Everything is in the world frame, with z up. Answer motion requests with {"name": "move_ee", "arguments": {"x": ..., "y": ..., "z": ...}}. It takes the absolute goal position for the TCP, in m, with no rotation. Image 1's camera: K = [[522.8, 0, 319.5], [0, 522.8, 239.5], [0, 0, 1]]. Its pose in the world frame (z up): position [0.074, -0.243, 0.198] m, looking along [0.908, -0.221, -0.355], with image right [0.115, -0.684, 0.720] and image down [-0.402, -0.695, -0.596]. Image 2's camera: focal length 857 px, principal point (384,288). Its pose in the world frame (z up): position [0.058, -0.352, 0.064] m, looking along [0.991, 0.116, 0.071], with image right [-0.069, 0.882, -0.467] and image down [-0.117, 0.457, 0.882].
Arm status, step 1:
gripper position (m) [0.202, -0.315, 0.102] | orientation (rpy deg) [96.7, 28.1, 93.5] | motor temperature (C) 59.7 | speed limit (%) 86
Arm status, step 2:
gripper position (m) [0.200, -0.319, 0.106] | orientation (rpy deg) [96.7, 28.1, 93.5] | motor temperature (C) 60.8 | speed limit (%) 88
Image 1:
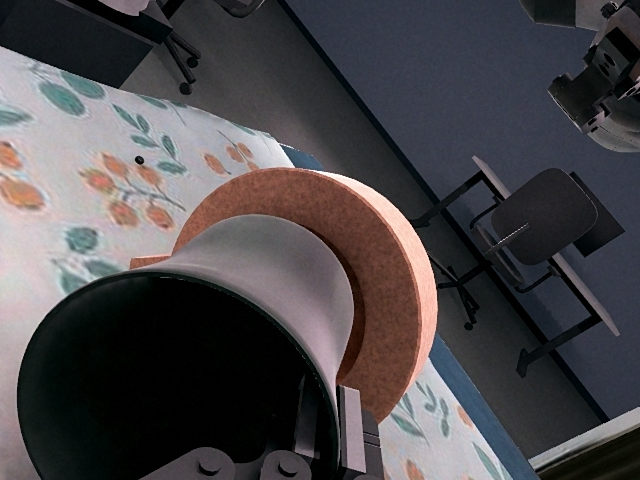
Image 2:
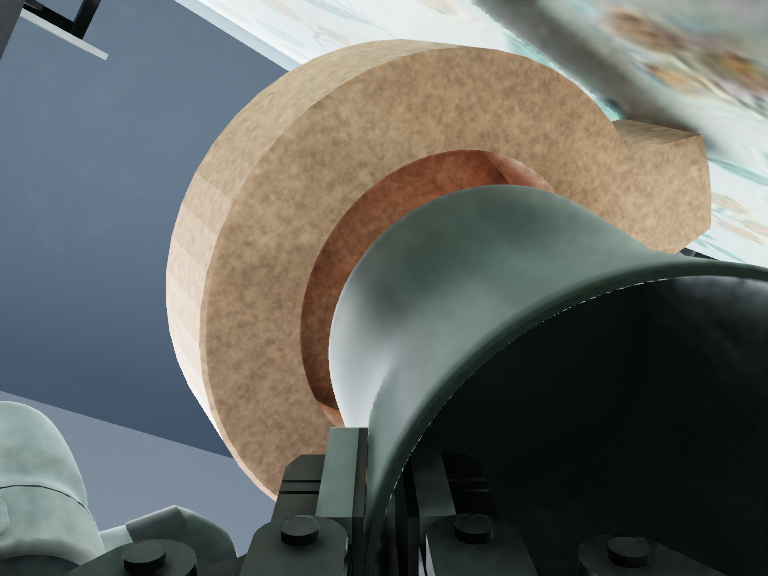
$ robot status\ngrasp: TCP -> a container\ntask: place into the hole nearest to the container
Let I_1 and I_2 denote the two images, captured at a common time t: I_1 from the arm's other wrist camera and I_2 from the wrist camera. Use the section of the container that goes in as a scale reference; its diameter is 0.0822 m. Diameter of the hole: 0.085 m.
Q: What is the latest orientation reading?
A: [96.7, 28.1, 93.5]
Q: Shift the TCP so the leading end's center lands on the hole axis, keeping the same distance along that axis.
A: {"name": "move_ee", "arguments": {"x": 0.198, "y": -0.324, "z": 0.104}}
